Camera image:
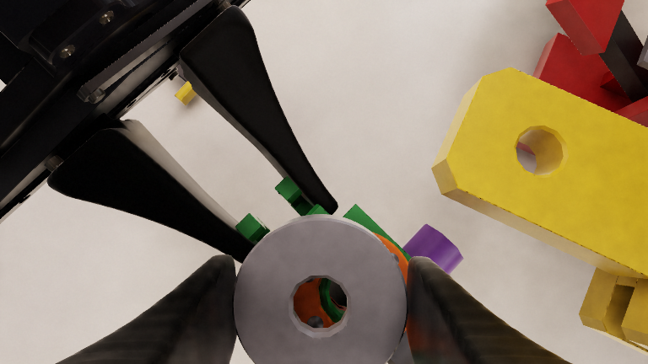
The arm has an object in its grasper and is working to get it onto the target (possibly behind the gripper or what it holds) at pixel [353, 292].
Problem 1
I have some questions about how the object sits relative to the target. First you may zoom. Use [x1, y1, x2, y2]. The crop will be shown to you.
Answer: [130, 24, 470, 364]
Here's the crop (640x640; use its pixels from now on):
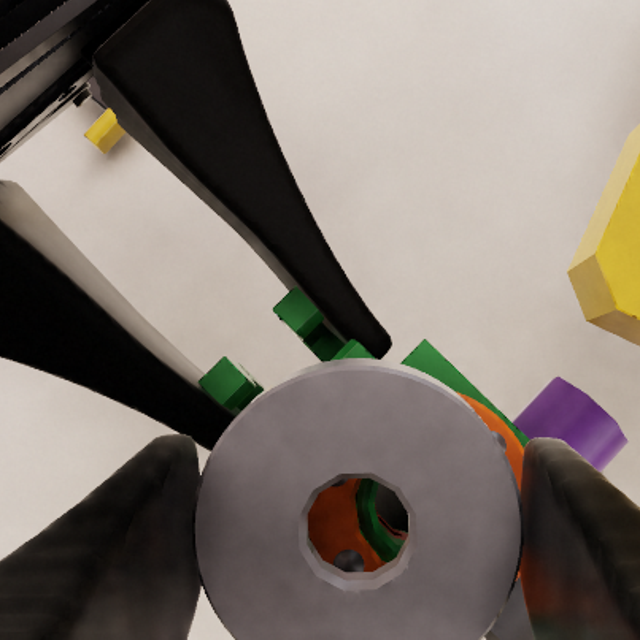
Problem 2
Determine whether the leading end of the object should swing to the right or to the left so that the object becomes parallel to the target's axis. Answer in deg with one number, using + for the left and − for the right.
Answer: 0.7
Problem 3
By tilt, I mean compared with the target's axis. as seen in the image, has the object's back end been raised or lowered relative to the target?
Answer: it's been lowered.
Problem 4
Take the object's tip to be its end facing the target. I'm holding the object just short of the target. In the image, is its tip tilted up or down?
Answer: Up
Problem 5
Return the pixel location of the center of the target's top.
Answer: (421, 504)
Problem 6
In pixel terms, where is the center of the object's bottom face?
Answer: (358, 509)
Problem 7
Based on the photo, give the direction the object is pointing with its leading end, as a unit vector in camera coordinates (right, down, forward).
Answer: [0.01, -0.03, 1.00]
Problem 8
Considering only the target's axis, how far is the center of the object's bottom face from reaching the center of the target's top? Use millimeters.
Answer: Unclear when looking along the axis: roughly 0 to 12 mm. A side view would settle it.
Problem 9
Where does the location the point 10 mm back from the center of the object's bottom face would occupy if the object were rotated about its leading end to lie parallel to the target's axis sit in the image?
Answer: (358, 516)
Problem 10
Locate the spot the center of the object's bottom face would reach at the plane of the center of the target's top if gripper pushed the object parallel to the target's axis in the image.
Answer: (359, 503)
